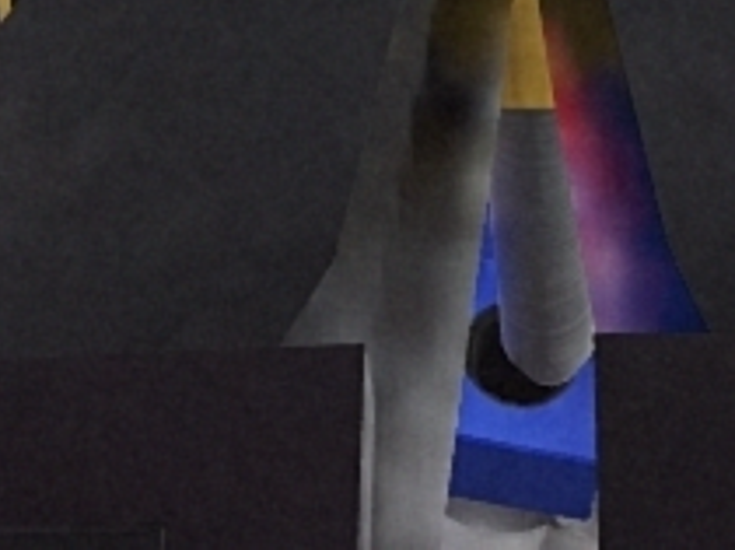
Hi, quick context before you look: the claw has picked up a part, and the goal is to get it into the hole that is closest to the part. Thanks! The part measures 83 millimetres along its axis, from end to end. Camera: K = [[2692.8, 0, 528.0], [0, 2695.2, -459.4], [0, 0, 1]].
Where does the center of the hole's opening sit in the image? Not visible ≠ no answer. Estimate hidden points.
[519, 354]
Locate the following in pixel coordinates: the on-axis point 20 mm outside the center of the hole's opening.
[555, 213]
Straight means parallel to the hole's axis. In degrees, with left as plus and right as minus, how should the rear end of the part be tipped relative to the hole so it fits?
-8°
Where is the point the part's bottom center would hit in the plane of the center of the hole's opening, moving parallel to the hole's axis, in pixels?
[528, 441]
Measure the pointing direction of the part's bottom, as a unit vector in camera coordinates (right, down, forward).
[0.03, 0.65, 0.76]
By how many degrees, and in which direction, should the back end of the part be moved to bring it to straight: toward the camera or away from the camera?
9°, away from the camera
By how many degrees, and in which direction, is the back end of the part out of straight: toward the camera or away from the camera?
9°, toward the camera
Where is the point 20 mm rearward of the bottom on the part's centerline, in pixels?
[543, 238]
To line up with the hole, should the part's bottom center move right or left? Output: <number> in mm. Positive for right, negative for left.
-2
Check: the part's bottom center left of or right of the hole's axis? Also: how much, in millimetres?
2 mm right
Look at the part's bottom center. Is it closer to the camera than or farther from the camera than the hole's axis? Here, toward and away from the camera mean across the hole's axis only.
closer
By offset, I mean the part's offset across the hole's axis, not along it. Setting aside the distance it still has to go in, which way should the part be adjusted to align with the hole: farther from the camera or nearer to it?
Farther
